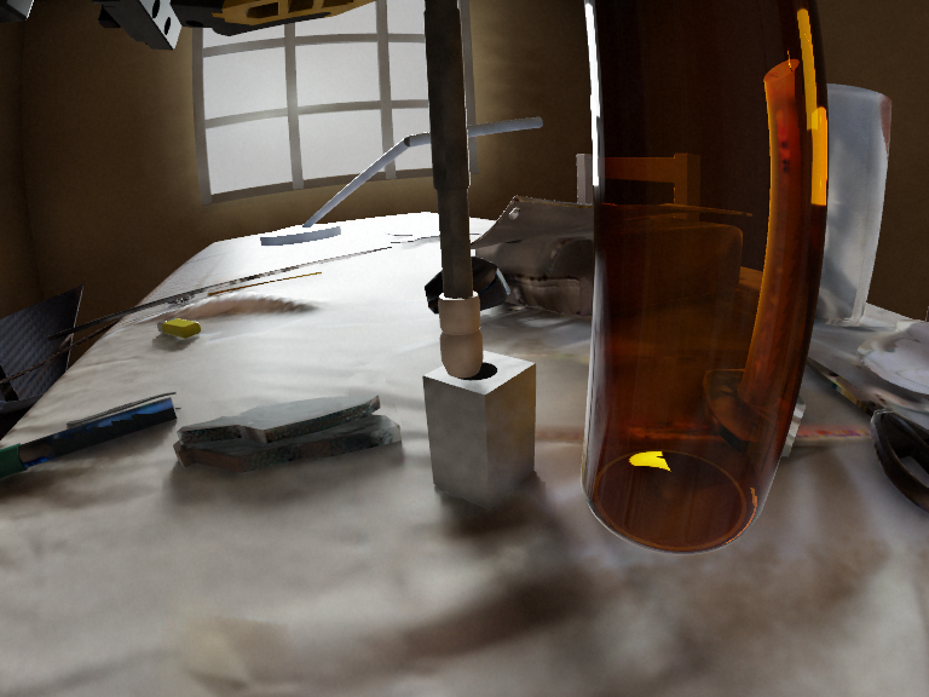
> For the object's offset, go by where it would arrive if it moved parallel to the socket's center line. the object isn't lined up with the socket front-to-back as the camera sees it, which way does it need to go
back, away from the camera
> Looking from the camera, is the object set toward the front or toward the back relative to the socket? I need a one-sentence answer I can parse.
It is set toward the front.
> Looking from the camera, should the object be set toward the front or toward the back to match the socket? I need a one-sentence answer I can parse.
It should be set toward the back.
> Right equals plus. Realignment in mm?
3.7 mm
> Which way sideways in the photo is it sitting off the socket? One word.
left
